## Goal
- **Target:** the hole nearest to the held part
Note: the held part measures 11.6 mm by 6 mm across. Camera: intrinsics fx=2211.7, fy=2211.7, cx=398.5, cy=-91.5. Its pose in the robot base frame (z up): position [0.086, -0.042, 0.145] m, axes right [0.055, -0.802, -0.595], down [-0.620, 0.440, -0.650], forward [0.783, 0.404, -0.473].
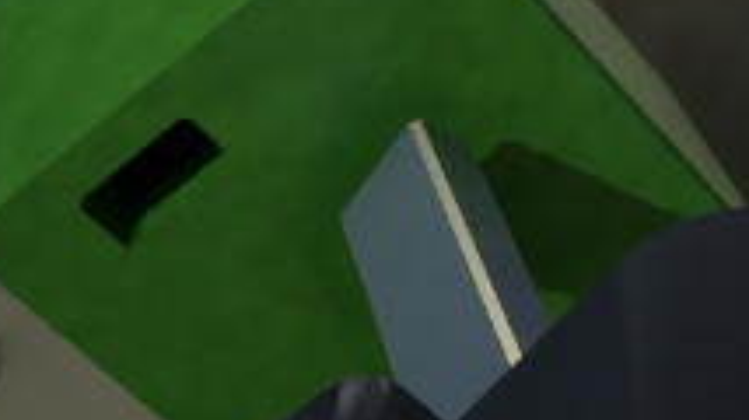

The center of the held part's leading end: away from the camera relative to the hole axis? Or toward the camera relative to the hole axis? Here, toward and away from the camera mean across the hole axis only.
away
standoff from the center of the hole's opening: 0.5 cm
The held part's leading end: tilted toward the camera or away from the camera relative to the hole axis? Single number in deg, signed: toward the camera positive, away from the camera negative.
0
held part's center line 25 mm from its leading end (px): (475, 365)
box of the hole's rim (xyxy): [74, 113, 236, 249]
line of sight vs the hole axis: 33°
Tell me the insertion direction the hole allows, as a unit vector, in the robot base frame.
[0.94, 0.35, 0.00]
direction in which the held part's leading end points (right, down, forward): [-0.22, -0.44, 0.87]
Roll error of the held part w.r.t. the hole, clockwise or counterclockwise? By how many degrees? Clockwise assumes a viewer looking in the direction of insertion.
counterclockwise, 17°
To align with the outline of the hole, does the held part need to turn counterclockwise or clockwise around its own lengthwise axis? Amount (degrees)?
clockwise, 17°
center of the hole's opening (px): (156, 182)
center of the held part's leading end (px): (402, 182)
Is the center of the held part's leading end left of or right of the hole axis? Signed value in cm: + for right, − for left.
2.0
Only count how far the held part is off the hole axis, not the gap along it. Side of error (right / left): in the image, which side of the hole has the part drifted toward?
Right
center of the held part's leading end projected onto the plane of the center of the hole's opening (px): (390, 153)
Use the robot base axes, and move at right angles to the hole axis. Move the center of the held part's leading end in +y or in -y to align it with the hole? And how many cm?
+y, 1.5 cm
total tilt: 1°
